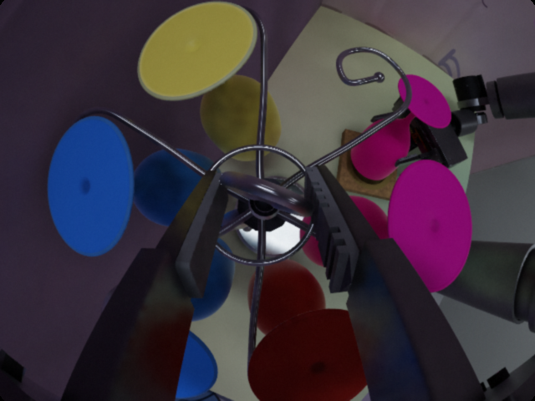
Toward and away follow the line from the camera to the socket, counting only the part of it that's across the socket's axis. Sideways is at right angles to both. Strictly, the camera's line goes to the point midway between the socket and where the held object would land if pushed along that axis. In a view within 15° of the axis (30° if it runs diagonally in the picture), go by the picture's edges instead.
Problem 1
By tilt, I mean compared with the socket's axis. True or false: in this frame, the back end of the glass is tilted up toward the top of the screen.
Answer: True
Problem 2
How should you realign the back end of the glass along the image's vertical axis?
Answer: Tilt it down
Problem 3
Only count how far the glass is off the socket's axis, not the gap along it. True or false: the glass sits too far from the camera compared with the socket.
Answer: False
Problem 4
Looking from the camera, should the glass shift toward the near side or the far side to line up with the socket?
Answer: Far side
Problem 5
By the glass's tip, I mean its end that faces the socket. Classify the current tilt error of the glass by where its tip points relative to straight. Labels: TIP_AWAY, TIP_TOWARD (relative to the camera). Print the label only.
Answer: TIP_TOWARD
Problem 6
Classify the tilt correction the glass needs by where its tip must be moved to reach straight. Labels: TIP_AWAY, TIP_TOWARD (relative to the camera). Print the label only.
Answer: TIP_AWAY
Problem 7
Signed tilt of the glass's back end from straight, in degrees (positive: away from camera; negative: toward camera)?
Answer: +6°
